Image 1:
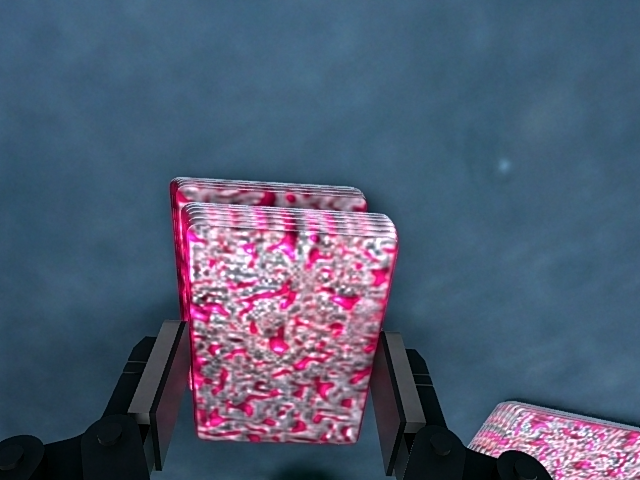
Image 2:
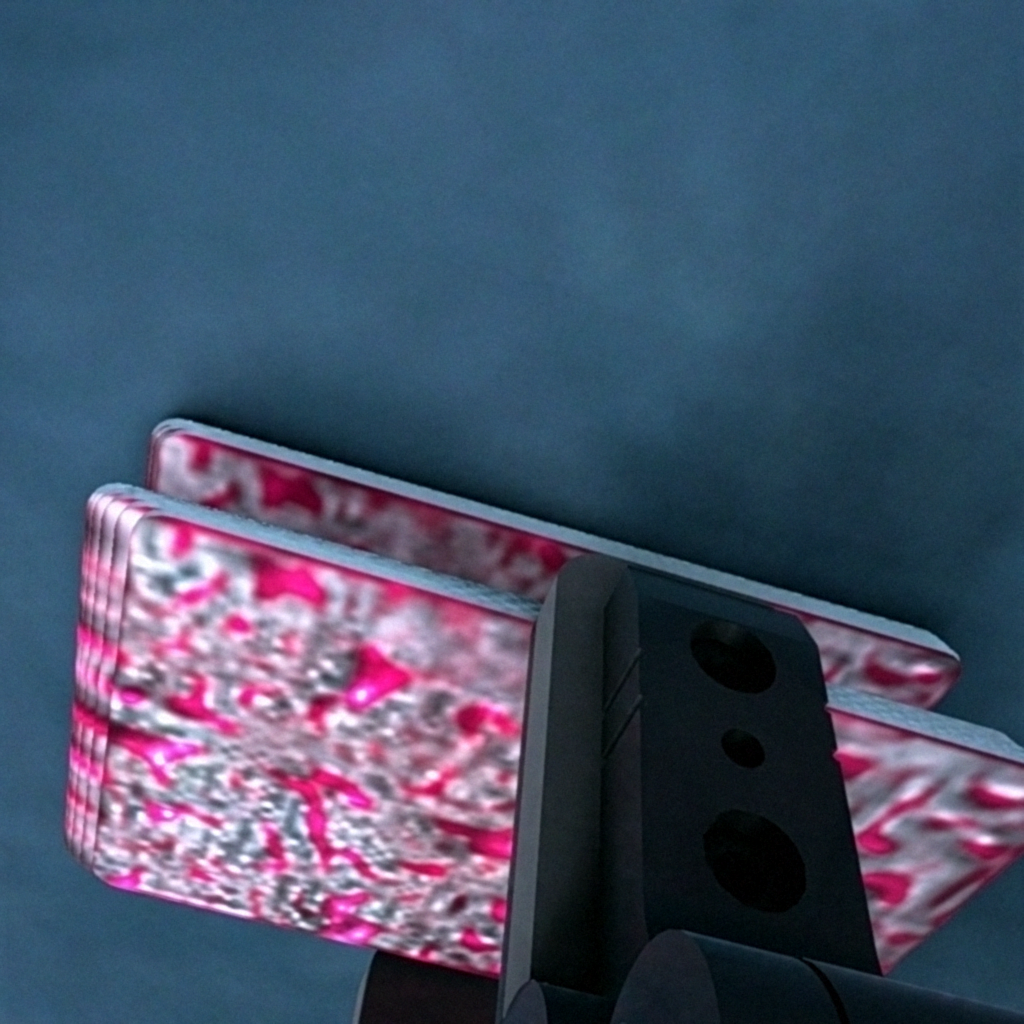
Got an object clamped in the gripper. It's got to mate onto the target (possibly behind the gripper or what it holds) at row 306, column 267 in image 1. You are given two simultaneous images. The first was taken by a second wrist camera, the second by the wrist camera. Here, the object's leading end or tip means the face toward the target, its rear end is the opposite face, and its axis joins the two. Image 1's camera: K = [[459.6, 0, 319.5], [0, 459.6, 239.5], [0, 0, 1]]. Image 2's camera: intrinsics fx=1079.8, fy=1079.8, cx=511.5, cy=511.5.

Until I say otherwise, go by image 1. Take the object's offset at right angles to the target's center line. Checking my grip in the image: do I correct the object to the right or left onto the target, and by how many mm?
Left, 5 mm
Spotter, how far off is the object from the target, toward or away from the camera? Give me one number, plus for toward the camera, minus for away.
+1 mm
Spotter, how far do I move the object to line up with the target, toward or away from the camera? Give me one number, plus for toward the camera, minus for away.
-1 mm
